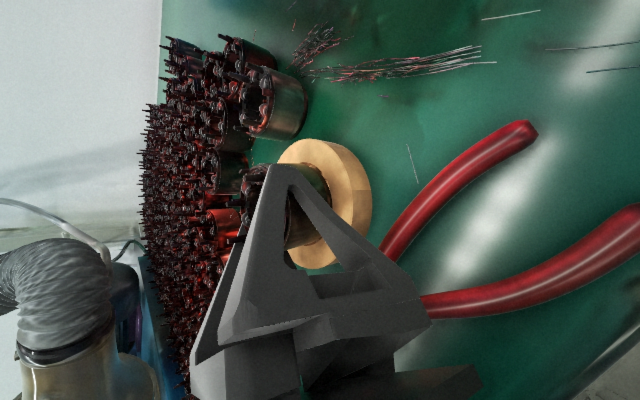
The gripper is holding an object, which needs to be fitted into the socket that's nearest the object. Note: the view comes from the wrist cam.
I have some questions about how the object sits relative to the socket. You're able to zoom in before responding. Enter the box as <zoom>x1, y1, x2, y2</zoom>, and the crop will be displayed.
<zoom>190, 110, 390, 310</zoom>
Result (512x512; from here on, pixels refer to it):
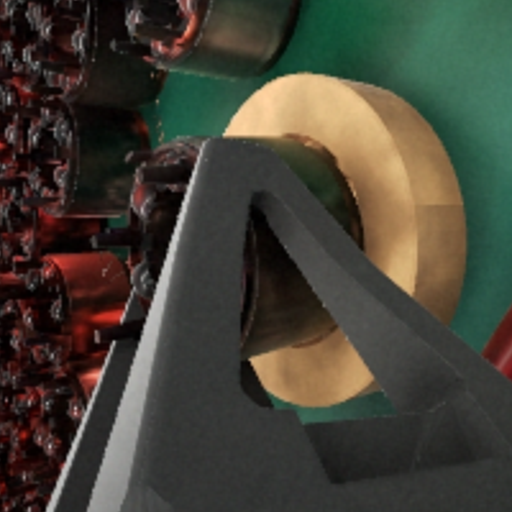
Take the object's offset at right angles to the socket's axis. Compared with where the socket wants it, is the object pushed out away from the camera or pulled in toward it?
Pulled in
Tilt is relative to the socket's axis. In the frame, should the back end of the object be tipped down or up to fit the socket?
up
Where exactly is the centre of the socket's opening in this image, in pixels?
[287, 240]
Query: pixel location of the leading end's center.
[297, 238]
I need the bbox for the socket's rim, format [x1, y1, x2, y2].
[228, 133, 363, 347]
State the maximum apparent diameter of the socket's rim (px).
214 px
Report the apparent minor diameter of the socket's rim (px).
135 px
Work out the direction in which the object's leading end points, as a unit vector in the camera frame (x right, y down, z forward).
[0.73, -0.10, 0.68]
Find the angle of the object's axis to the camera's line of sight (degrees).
51°
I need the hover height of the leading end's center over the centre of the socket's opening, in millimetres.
3 mm
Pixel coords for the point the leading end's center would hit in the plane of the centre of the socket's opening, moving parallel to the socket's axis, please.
[305, 238]
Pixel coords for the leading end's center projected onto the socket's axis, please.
[278, 241]
